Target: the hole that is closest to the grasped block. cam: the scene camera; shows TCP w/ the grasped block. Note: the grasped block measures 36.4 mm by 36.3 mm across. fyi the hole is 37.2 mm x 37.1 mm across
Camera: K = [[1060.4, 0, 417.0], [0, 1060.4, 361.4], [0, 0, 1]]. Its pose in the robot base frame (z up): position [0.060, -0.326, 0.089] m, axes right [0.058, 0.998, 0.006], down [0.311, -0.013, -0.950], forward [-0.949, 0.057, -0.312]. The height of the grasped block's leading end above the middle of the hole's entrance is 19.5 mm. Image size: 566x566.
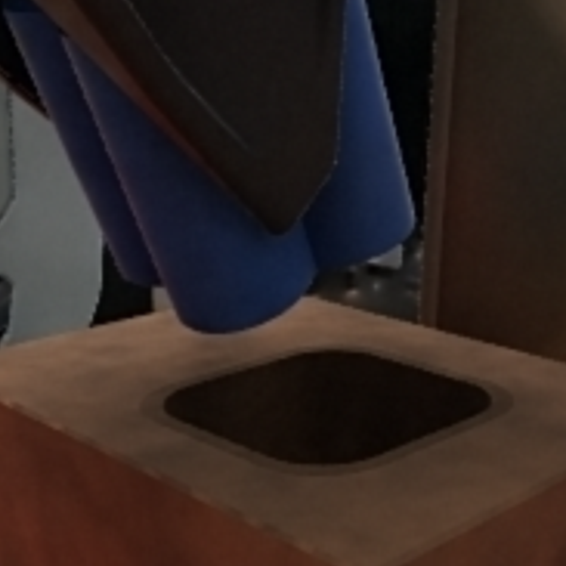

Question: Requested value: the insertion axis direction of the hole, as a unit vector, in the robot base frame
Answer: [0.00, 0.00, -1.00]

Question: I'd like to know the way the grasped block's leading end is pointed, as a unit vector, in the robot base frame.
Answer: [-0.32, 0.22, -0.92]

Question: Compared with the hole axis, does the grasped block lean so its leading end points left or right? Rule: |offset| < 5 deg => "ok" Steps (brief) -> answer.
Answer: Leading end at [265, 241]
10 mm back along its center line: [244, 179]
If it were straight, that would be at [262, 170]
The difference has a component of 17.7 px left
At about 7.37 px/mm, that's 17.7 / 7.37 = 2.4 mm
Its rear end leans asin(2.4 / 10) = 14° that way, so its leading end points right
Final answer: right

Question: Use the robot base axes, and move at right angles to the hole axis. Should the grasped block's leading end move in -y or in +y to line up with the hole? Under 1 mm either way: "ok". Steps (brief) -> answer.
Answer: Move right ≈ 8.1 mm, along [-0.06, 1.00, 0.00]
Move away from the camera ≈ -12.6 mm, along [-1.00, -0.06, 0.00]
y: 8.1 × 1.0 + -12.6 × -0.06 = 8.9 mm
Final answer: +y

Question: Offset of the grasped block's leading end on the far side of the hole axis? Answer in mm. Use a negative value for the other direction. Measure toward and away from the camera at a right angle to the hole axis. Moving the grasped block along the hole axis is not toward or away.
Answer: 12.6

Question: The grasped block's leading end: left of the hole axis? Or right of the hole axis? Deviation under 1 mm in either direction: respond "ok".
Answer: left

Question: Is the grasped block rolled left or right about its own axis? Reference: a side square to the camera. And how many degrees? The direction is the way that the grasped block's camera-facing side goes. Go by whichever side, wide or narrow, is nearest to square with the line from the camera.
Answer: right, 22 deg

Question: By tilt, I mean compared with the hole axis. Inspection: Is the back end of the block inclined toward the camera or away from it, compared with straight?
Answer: The back end is inclined 18° toward the camera.

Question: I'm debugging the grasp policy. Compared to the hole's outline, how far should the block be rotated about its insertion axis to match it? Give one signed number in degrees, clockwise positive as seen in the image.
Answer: -11°

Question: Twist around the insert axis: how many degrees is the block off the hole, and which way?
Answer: 11°, clockwise
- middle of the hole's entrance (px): [328, 399]
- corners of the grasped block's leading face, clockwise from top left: [100, 260], [301, 155], [442, 221], [217, 353]
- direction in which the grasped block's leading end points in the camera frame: [0.20, 0.78, 0.60]
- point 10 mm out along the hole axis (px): [327, 329]
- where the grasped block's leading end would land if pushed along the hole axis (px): [270, 372]
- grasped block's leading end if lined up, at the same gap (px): [325, 259]
